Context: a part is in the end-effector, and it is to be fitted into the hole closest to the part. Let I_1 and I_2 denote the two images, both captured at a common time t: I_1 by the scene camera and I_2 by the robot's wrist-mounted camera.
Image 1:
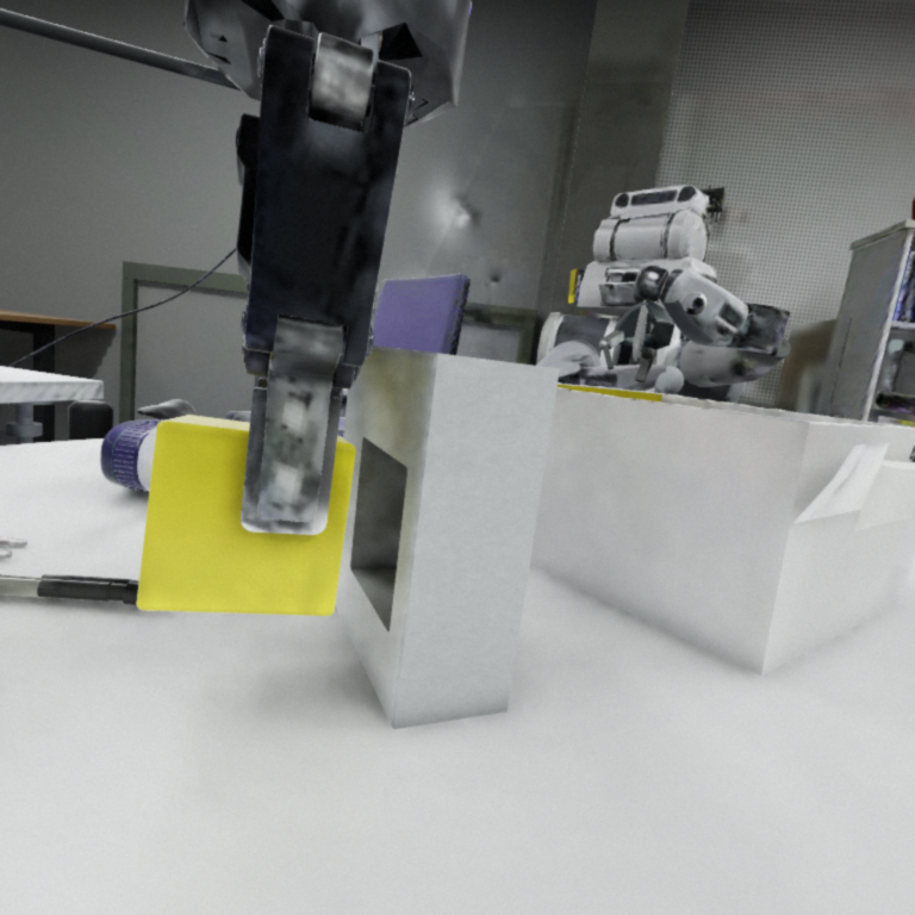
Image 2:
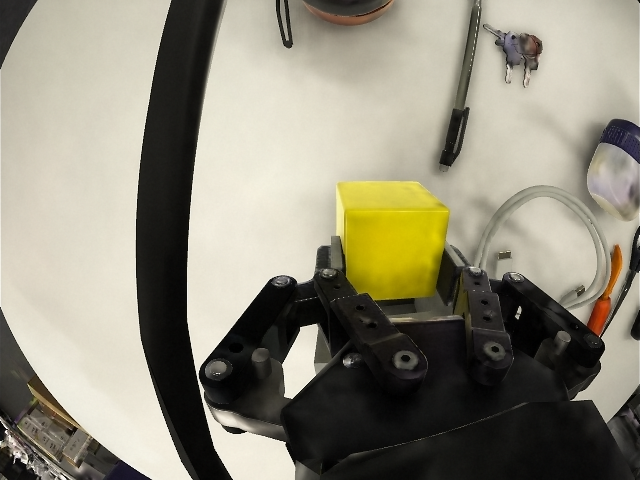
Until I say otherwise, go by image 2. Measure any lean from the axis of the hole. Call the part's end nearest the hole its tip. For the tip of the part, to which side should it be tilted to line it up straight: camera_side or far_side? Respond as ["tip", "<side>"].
["tip", "camera_side"]
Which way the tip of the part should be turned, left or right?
It should be turned to the right.
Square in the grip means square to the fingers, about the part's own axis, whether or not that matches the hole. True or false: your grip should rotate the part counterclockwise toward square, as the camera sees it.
False
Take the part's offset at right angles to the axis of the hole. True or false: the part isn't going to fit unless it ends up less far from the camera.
False
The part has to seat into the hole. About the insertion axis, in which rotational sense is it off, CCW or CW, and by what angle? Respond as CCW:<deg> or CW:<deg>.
CCW:6
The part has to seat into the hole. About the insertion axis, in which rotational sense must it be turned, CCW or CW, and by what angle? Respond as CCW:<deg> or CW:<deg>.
CW:6
